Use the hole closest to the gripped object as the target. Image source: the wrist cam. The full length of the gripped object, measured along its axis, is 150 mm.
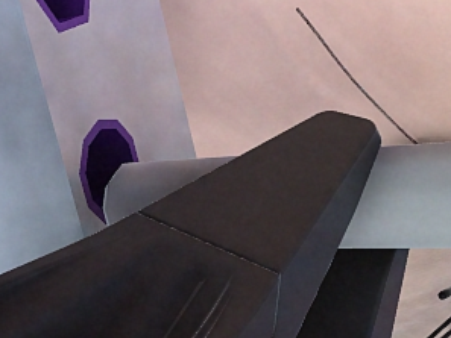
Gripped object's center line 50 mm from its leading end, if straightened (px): (374, 192)
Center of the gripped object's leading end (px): (122, 205)
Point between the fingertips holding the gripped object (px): (365, 151)
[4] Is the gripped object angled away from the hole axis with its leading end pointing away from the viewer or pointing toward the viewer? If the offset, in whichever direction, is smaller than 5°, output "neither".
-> neither
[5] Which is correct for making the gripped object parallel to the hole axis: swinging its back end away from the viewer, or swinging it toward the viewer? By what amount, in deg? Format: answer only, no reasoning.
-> Away, 1°
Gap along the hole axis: 5.9 mm
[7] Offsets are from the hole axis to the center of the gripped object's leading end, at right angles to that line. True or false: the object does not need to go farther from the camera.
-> False
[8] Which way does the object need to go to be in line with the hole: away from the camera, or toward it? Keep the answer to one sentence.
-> It needs to go away from the camera.
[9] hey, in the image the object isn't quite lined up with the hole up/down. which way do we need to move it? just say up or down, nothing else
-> up
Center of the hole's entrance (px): (111, 170)
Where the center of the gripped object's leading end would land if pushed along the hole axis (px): (96, 206)
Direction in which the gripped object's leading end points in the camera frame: [-0.87, 0.10, 0.48]
